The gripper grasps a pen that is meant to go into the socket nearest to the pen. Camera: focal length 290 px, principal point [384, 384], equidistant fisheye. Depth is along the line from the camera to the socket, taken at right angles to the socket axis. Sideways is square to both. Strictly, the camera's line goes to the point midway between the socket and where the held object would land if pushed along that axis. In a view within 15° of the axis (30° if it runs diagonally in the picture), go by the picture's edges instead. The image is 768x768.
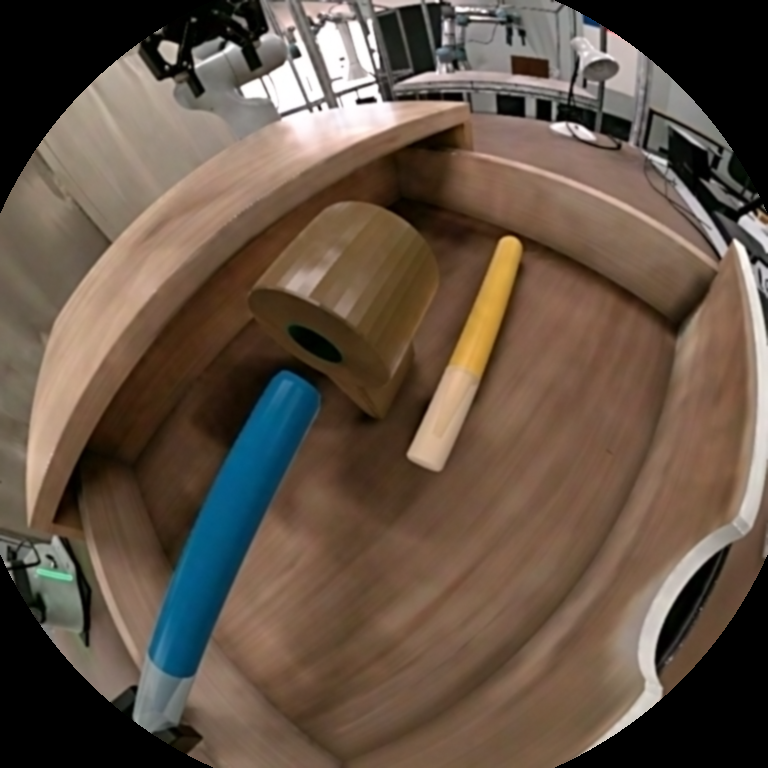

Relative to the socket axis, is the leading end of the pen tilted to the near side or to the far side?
Far side

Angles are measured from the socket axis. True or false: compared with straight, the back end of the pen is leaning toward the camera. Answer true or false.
true
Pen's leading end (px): [300, 383]
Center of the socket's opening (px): [314, 344]
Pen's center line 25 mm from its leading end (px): [254, 466]
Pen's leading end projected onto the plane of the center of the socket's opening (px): [321, 349]
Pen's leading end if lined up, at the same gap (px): [293, 378]
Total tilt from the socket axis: 7 deg
